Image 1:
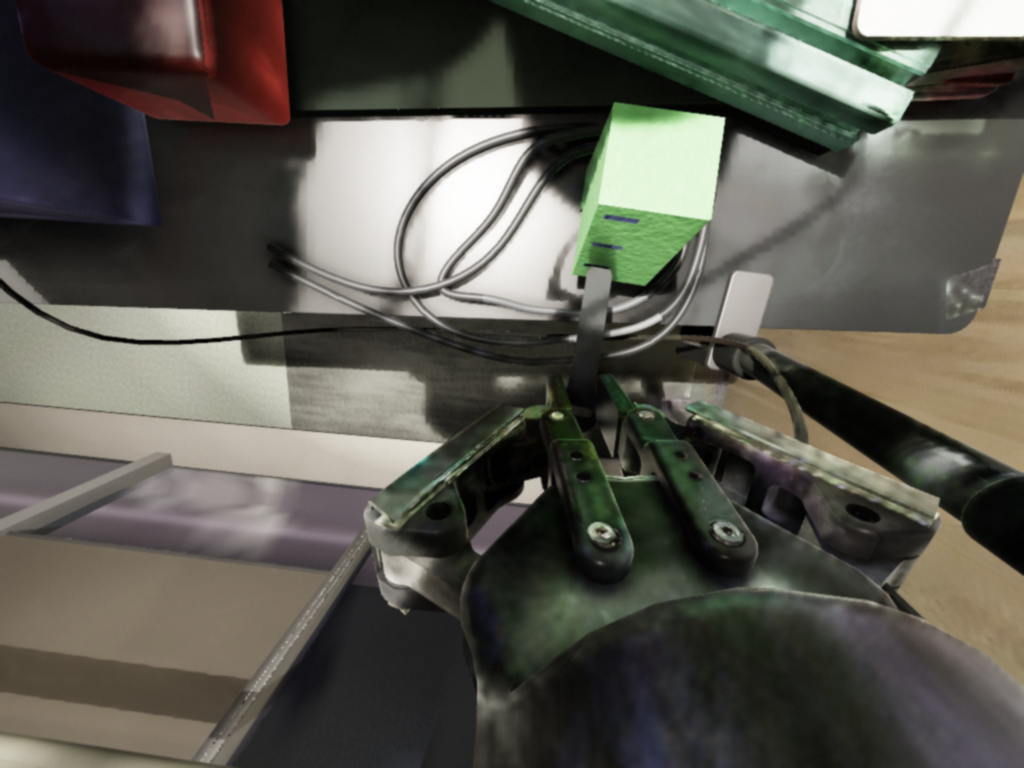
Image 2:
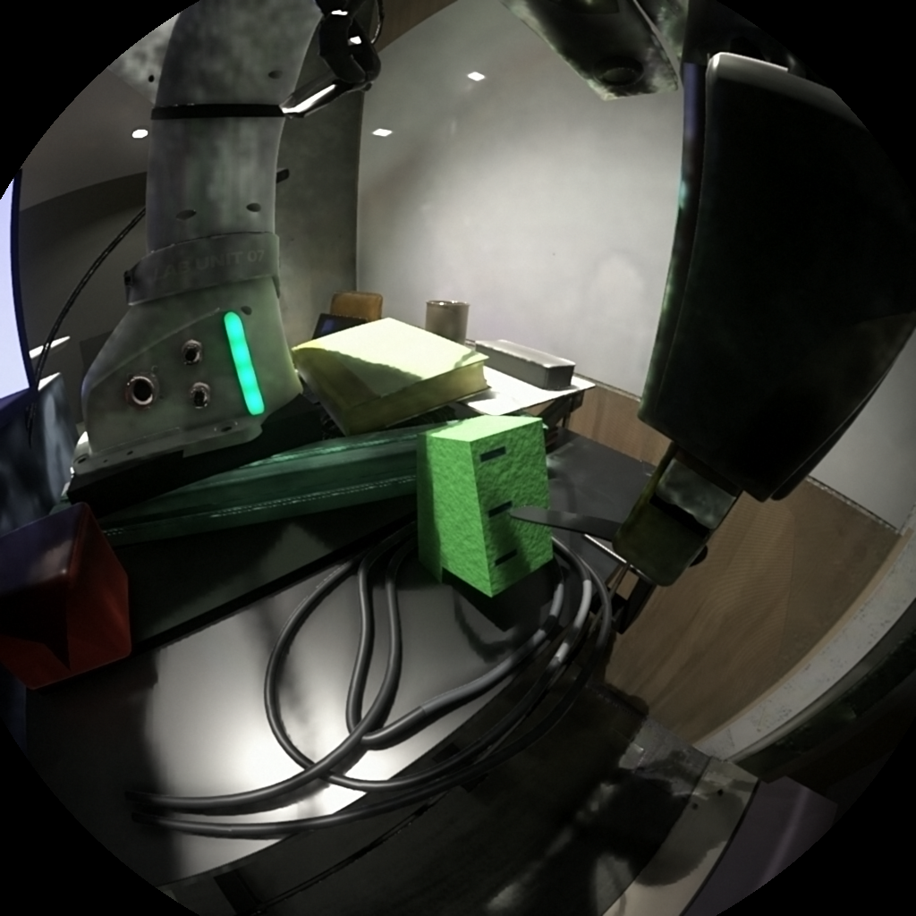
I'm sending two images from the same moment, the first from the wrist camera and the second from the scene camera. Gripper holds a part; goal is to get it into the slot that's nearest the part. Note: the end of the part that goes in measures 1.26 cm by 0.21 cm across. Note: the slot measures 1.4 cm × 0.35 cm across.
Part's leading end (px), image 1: [600, 268]
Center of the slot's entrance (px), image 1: [607, 246]
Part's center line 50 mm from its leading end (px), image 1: [584, 365]
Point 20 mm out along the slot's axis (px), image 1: [601, 283]
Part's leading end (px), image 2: [516, 510]
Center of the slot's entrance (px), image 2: [500, 509]
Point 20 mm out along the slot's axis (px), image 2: [531, 519]
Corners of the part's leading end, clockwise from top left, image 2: [506, 512], [525, 504], [526, 507], [507, 515]
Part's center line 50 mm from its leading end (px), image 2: [616, 536]
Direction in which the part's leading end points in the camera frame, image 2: [-0.56, -0.08, 0.83]
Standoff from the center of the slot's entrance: 13.5 mm
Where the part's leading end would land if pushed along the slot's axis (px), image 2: [496, 503]
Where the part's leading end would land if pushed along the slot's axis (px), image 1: [604, 242]
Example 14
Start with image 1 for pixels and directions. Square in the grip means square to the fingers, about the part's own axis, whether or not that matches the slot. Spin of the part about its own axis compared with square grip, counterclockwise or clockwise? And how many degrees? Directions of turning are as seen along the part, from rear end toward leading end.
Clockwise, 1°
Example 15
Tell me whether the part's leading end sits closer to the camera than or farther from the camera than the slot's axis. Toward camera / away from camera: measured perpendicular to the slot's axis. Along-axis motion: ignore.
Closer
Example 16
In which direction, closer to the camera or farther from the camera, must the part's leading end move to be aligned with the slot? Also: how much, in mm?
Farther, 3.9 mm
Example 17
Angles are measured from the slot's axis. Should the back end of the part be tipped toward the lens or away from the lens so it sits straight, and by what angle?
Away from the lens, 3°
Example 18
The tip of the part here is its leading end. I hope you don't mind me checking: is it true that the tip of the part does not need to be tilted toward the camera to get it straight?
No
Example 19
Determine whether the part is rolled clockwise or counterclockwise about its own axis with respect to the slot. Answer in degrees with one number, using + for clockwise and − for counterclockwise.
2
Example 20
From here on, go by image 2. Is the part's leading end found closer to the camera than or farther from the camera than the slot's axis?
Closer
